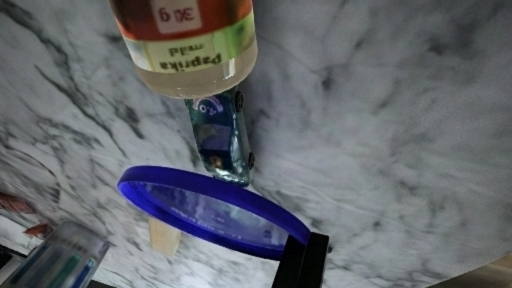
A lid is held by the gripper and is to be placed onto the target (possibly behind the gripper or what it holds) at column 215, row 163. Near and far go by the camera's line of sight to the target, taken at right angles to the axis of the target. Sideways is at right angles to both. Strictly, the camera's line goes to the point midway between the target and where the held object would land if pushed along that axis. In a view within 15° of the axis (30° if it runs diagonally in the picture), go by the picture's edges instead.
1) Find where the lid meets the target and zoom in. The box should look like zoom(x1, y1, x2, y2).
zoom(110, 8, 390, 288)
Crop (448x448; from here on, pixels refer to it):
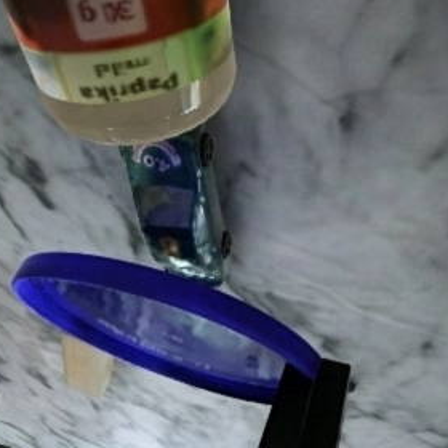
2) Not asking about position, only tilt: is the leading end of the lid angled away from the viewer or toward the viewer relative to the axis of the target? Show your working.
If it were straight, the lid would be seen about 62° from end-on
It's seen about 76° from end-on
Its back end leans 76 - 62 = 14° away from the viewer, so its leading end points toward the viewer
So: toward
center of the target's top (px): (168, 249)
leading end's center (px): (173, 327)
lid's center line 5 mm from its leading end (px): (167, 343)
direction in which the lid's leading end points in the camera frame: [0.30, -0.82, 0.49]
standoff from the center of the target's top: 24.6 mm
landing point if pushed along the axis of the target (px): (202, 262)
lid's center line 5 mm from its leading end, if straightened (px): (167, 342)
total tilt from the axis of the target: 14°
